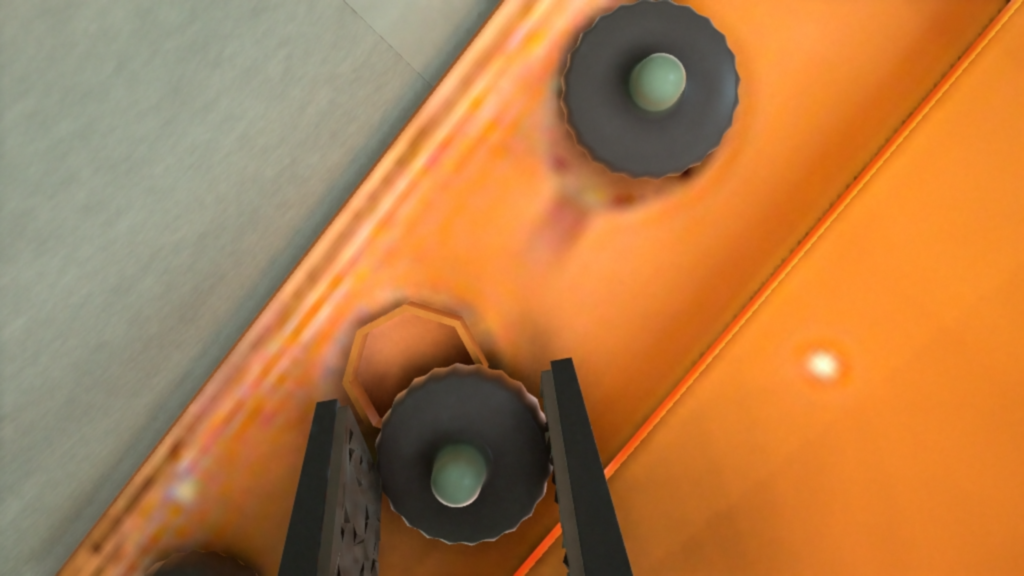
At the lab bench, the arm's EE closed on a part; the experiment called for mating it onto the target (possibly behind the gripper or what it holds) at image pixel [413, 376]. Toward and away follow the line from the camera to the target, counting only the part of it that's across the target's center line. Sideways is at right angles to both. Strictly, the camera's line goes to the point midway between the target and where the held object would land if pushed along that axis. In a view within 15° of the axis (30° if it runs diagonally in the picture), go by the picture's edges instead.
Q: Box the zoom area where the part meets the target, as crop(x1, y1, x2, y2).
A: crop(220, 110, 660, 550)
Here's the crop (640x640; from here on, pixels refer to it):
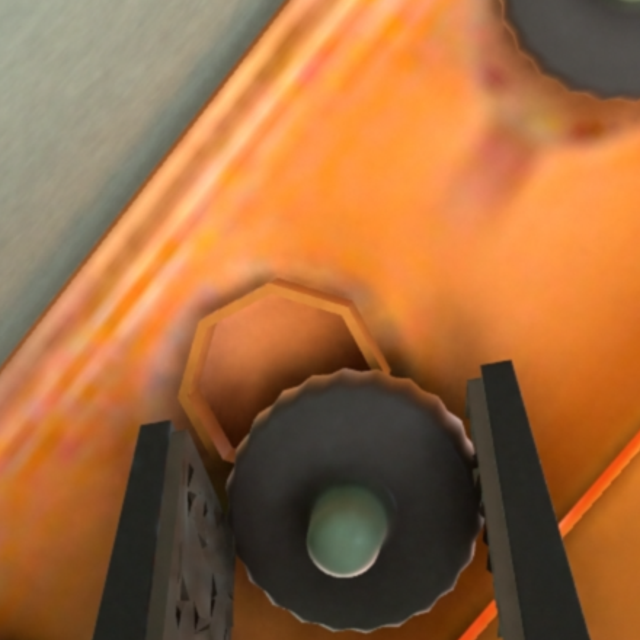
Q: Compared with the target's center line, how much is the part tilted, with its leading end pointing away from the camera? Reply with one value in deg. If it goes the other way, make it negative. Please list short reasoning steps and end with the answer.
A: If it were straight, the part would be seen about 18° from end-on
It's seen about 17° from end-on
Its rear end leans 18 - 17 = 1° towards the camera, so its leading end points away from the camera
Final answer: 1
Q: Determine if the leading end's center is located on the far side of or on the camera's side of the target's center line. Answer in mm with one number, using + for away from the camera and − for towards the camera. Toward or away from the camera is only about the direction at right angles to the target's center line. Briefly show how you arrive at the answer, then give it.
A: Leading end at [358, 490], target at [281, 388]
Gap along the axis ≈ 3.1 mm
Pushed straight on, it lands at [360, 484]
Its miss has a component of 48.3 px away from the camera
Scale that way ≈ 6.73 px/mm
Offset = 48.3 / 6.73 = 7.2 mm
Final answer: 7.2
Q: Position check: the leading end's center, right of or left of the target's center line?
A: Right
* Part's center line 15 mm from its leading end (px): [348, 523]
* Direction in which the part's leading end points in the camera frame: [0.03, -0.10, 0.99]
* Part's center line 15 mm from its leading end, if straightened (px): [347, 524]
